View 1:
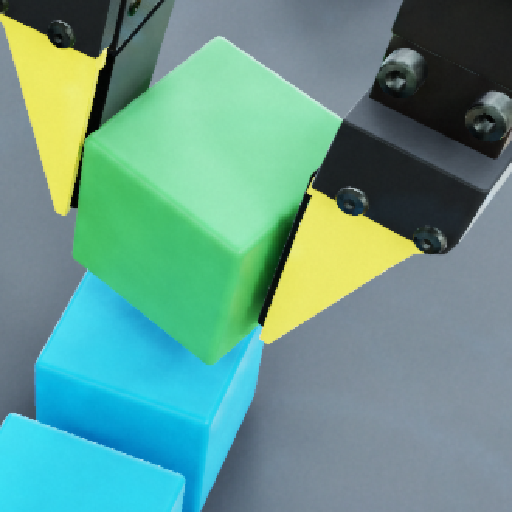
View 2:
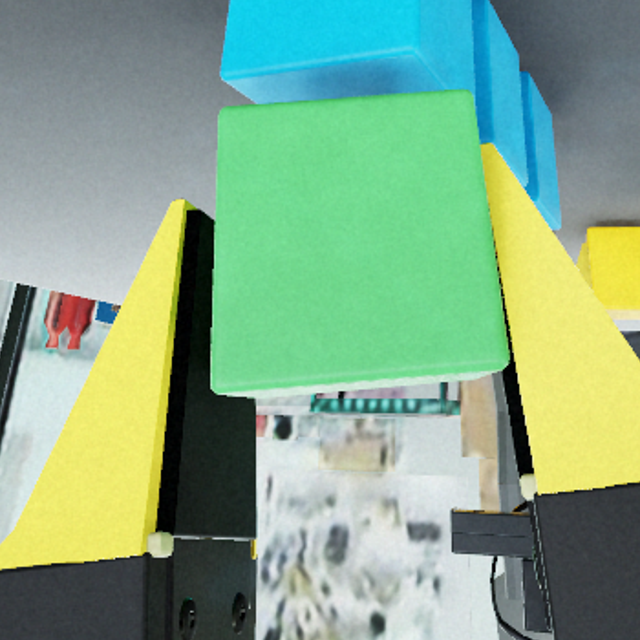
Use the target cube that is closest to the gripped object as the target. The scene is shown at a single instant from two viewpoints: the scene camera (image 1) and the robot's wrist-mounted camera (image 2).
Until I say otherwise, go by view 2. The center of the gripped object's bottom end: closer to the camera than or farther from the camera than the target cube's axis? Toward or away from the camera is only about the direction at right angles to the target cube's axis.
closer
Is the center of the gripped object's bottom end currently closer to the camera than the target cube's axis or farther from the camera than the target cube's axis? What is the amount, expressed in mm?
closer, 10.3 mm
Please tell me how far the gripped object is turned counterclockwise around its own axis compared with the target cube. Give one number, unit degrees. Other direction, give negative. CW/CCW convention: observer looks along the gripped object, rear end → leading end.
-20
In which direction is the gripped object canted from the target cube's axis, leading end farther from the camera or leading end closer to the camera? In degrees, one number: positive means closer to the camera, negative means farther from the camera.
1
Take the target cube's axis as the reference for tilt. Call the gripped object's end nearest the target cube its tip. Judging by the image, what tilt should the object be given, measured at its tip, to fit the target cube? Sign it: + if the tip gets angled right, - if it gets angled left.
5°
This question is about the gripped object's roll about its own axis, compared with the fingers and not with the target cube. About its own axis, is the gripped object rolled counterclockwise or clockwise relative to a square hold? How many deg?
clockwise, 12°
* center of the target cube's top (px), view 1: x=154, y=326
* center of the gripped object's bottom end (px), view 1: x=201, y=259
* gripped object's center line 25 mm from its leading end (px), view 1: x=224, y=159
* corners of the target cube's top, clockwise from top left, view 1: x=104, y=235, x=275, y=288, x=209, y=426, x=31, y=364
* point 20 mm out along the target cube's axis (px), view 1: x=161, y=245
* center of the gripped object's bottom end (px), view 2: x=351, y=133
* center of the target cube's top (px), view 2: x=355, y=103
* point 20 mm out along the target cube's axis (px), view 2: x=349, y=242
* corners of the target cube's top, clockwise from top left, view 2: x=214, y=79, x=418, y=50, x=479, y=125, x=307, y=143
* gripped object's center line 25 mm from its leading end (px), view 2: x=362, y=339
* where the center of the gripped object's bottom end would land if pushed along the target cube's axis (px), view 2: x=353, y=77
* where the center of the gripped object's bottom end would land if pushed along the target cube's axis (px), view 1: x=197, y=291
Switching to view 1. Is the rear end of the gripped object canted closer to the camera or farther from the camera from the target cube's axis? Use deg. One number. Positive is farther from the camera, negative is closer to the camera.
-4
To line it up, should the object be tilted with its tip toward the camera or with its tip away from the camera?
Tilt it 4° with its tip toward the camera.
